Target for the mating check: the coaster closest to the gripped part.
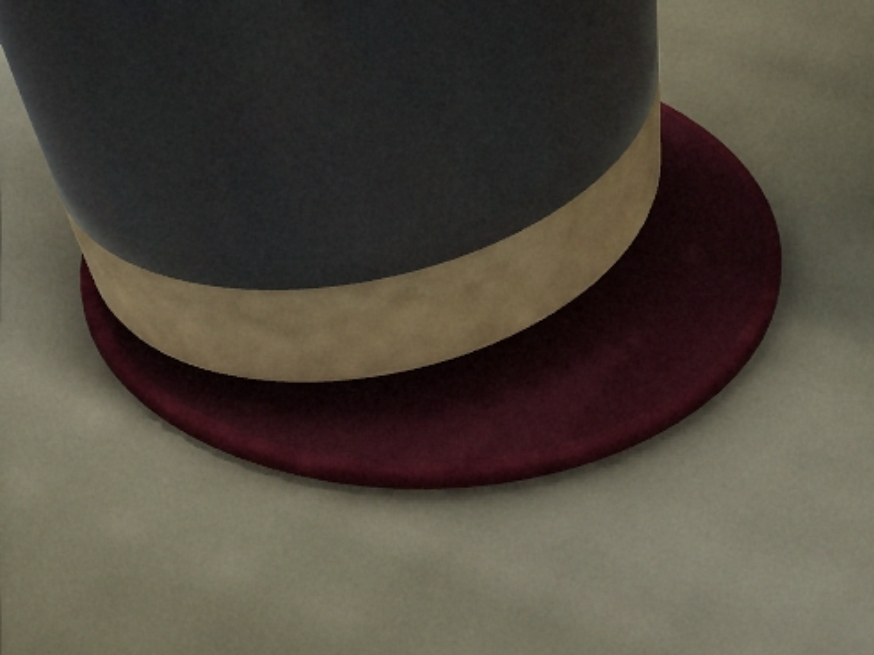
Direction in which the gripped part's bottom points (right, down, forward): [0.13, 0.75, 0.64]
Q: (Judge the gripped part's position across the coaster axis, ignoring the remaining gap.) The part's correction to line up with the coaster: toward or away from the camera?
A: Toward
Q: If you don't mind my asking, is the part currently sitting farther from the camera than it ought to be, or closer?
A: farther
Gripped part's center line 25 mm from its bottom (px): (339, 36)
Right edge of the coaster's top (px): (785, 223)
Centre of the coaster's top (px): (434, 240)
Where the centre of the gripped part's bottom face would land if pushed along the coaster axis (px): (378, 236)
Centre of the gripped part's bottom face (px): (376, 202)
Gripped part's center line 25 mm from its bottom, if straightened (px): (366, 35)
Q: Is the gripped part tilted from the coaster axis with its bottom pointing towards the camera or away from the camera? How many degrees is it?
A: Towards, 1°
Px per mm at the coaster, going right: 7.7
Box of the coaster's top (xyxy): [82, 52, 780, 474]
